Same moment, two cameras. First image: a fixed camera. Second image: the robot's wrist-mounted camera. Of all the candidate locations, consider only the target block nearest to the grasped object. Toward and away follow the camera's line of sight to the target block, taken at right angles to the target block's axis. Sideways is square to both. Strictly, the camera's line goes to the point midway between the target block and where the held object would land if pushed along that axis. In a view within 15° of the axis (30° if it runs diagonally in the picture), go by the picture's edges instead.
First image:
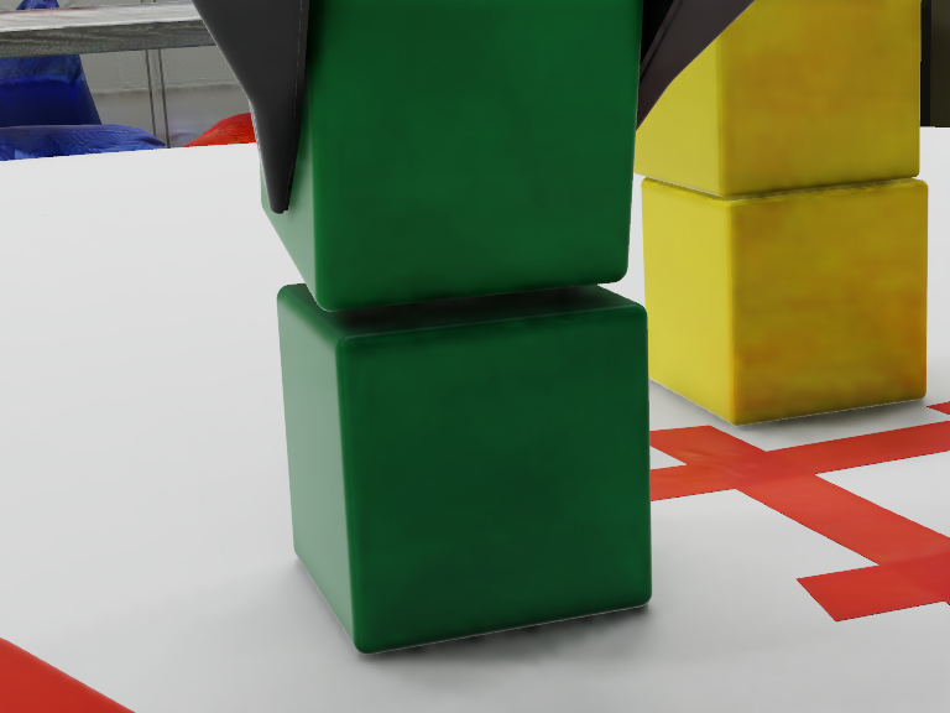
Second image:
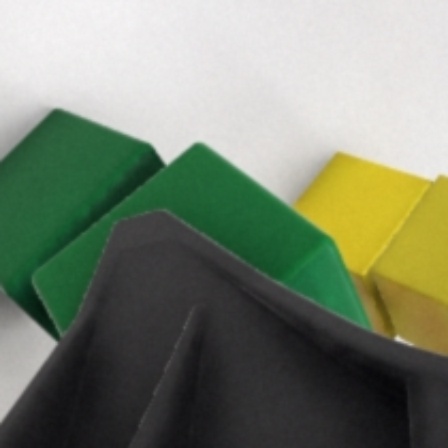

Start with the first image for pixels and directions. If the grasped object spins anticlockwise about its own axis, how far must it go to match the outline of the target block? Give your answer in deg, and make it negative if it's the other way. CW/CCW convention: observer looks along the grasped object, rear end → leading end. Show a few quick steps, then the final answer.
Across its leading end, its midline runs from (288, 261) to (576, 234)
Matched to the target block, that would run from (288, 262) to (575, 234)
So it's rolled about 1° clockwise
Final answer: 1

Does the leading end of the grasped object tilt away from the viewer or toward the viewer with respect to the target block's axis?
away

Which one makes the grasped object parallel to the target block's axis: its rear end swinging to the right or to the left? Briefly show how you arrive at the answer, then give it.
Leading end at (435, 247)
30 mm back along its center line: (436, 69)
If it were straight, that would be at (425, 64)
The difference has a component of 11.2 px to the right
At about 6.26 px/mm, that's 11.2 / 6.26 = 1.8 mm
Its rear end leans asin(1.8 / 30) = 3° that way, so its leading end points to the left
Final answer: left

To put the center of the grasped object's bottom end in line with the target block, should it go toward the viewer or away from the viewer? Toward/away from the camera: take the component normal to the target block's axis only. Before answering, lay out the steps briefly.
The first image: leading end at (435, 247), target block at (451, 291)
The second image: leading end at (162, 270), target block at (133, 278)
Let g be the gap along the axis, d the offset away from the first image's camera, and s the offset to the right in the first image
s ≈ -2.1 mm
In the first image it looks 7.4 mm out along the axis: 0.98 g + 0.19 d = 7.4
In the second image it looks -5.5 mm across the axis (down is positive): -0.89 d + 0.46 s = -5.5
Solving: g = 6.6 mm, d = 5.1 mm
Final answer: toward

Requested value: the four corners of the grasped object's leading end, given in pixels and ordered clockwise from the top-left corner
(260, 213), (530, 191), (630, 286), (320, 317)

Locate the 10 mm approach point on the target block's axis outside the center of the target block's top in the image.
(447, 231)

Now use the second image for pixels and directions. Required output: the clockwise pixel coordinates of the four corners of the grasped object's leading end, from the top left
(26, 274), (197, 136), (272, 265), (132, 381)

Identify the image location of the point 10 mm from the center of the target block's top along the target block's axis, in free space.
(156, 293)

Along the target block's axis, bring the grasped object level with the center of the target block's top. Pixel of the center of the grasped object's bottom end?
(147, 260)

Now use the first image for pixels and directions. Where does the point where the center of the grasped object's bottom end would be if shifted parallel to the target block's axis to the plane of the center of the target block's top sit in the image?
(438, 286)

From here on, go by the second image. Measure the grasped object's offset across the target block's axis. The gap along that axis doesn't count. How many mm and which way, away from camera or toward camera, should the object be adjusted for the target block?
0.6 mm toward the camera.

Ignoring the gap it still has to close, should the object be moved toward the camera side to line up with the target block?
Yes
